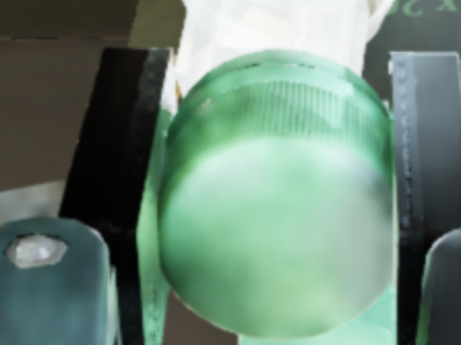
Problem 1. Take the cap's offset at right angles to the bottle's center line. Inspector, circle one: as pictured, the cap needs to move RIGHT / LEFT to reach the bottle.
Left

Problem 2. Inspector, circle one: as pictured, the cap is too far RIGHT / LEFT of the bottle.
Right

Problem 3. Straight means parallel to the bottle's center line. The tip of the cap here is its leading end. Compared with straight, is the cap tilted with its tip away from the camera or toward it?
It's tilted with its tip away from the camera.

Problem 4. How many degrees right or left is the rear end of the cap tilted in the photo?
3° right.

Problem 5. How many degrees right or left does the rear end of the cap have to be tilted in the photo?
3° left.
